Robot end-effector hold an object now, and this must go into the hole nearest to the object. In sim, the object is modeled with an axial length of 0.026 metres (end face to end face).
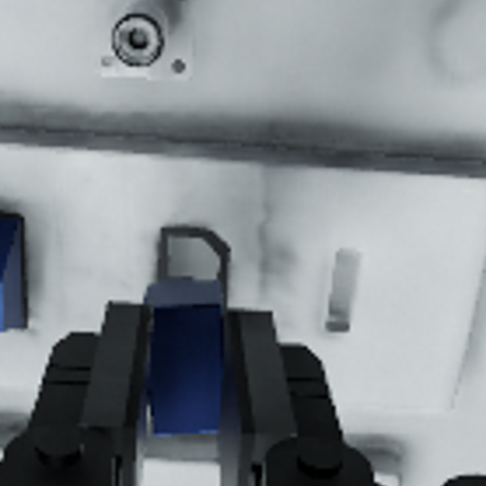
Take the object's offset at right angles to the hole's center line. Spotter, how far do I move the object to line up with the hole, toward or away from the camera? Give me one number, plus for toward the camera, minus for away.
+2 mm
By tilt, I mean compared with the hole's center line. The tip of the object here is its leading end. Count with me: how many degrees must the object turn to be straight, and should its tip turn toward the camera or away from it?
9 degrees, toward the camera.
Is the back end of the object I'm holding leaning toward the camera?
Yes.
